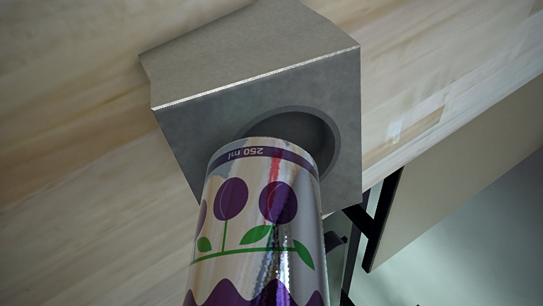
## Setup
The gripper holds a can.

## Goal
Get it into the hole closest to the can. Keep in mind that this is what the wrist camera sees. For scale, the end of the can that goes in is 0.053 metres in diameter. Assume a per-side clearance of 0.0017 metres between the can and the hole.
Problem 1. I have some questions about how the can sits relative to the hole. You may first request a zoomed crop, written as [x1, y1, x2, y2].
[170, 16, 460, 306]
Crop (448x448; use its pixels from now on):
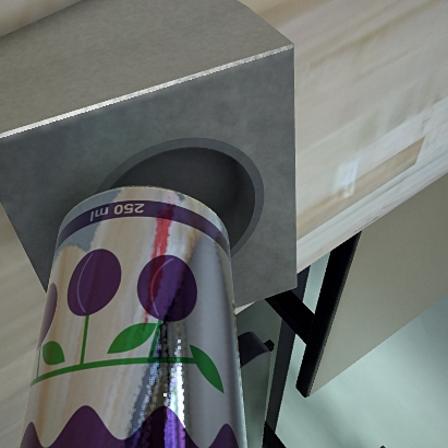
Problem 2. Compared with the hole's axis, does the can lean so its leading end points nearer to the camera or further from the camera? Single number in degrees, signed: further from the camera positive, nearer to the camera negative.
-4
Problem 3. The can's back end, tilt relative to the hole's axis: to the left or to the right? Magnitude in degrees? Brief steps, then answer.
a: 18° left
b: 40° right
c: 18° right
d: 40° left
Leading end at (144,233)
50 mm back along its center line: (136,385)
If it were straight, that would be at (193,362)
The difference has a component of 62.9 px to the left
At about 3.98 px/mm, that's 62.9 / 3.98 = 15.8 mm
Its back end leans asin(15.8 / 50) = 18° that way, so its leading end points to the right
Answer: a
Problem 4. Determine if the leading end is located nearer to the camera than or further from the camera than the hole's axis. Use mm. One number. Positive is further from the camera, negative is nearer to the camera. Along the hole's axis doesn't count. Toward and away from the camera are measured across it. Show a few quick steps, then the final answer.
Leading end at (144,233), hole at (177,219)
Gap along the axis ≈ 7.1 mm
Pushed straight in, it lands at (138,219)
Its miss has a component of 15.3 px nearer to the camera
Scale that way ≈ 2.24 px/mm
Offset = 15.3 / 2.24 = 6.8 mm
Answer: -6.8
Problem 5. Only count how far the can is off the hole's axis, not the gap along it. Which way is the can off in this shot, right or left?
It's off to the left.
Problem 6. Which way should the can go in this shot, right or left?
It should go right.
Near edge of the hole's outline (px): (151,156)
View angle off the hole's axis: 43°
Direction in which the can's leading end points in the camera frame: [0.02, -0.74, 0.67]
